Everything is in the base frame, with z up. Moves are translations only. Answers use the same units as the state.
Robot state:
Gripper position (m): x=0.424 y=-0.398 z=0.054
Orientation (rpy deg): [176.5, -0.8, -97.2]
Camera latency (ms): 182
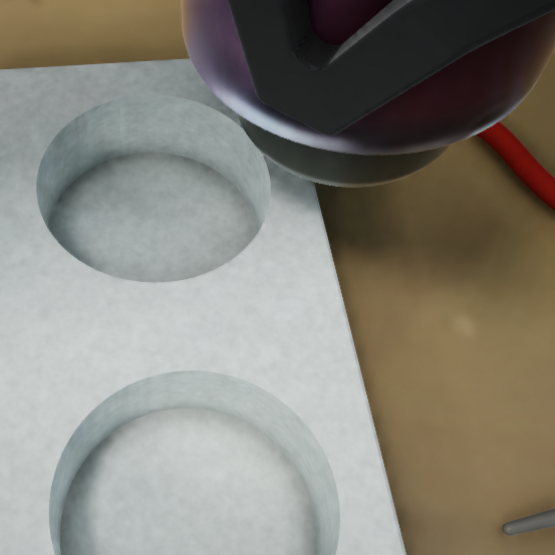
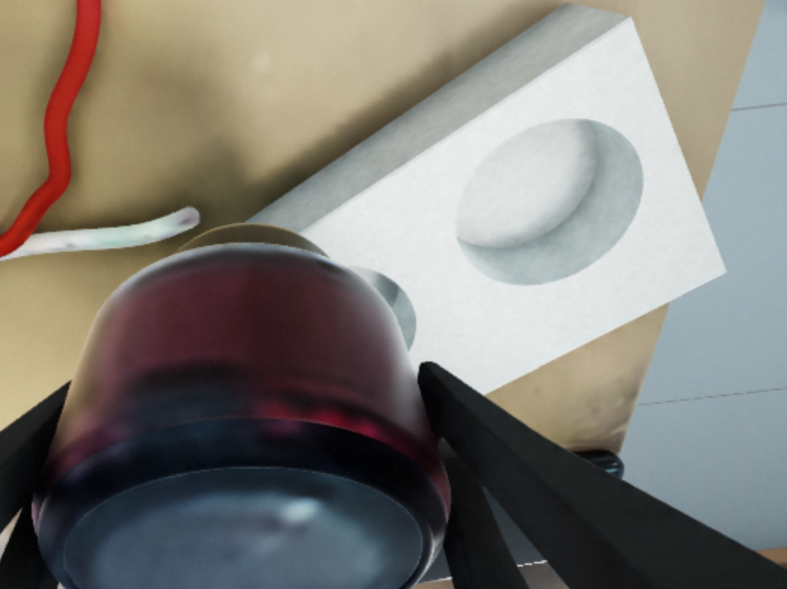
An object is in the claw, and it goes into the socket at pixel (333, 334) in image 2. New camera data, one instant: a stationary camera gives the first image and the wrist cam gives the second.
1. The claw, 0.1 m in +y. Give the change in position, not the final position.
x=0.000 y=0.100 z=0.000

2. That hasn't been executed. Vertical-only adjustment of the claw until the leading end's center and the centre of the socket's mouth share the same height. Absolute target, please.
x=0.424 y=-0.398 z=0.034
